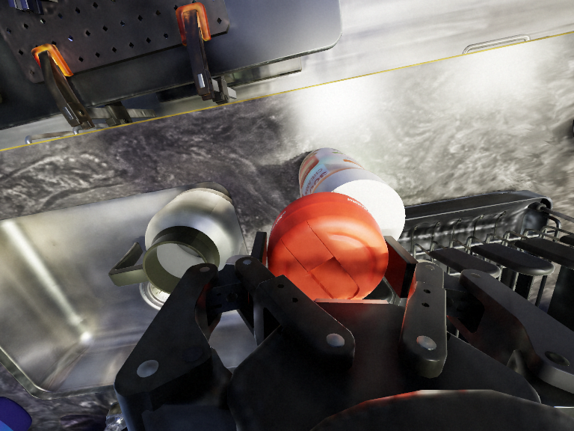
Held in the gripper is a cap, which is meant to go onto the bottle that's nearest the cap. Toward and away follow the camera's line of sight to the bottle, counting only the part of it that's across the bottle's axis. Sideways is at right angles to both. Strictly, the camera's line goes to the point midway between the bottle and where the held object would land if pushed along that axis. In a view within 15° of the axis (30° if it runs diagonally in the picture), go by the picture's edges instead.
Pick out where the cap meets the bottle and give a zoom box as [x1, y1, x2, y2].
[120, 50, 420, 350]
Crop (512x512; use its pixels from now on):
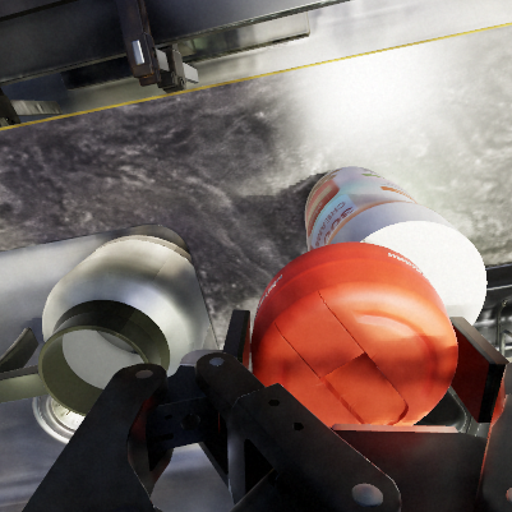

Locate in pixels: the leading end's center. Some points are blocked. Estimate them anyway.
(343, 325)

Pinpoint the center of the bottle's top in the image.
(406, 299)

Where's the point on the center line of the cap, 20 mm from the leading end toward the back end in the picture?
(350, 357)

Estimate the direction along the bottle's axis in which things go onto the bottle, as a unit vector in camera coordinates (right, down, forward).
[-0.02, -0.39, 0.92]

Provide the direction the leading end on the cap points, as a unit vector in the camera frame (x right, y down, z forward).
[-0.01, -0.49, 0.87]

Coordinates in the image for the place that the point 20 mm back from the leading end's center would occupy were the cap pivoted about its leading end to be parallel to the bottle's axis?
(351, 352)

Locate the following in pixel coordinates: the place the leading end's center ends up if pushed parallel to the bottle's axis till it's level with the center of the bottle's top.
(341, 317)

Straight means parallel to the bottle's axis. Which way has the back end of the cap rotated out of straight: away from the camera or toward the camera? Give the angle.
Away from the camera, 6°

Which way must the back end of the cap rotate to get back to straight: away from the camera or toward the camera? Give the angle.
Toward the camera, 6°

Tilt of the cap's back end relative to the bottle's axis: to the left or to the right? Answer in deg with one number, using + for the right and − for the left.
-3

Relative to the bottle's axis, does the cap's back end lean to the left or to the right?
Left

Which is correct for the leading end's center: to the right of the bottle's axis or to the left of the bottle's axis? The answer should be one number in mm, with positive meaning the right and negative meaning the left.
-28

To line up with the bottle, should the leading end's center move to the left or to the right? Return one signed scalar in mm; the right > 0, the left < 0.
28
